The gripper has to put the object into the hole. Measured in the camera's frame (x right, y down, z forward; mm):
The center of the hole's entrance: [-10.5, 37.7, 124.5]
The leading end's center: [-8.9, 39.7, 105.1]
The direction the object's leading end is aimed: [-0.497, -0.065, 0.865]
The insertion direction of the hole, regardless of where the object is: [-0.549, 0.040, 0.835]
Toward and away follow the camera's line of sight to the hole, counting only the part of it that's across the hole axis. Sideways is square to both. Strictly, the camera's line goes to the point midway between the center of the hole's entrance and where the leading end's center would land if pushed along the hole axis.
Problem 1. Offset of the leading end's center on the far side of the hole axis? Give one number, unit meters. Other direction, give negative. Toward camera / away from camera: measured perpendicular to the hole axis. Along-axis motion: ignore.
-0.0065
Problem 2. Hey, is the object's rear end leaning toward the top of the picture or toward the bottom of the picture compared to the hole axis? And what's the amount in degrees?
7° down
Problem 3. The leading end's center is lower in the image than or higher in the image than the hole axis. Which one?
lower
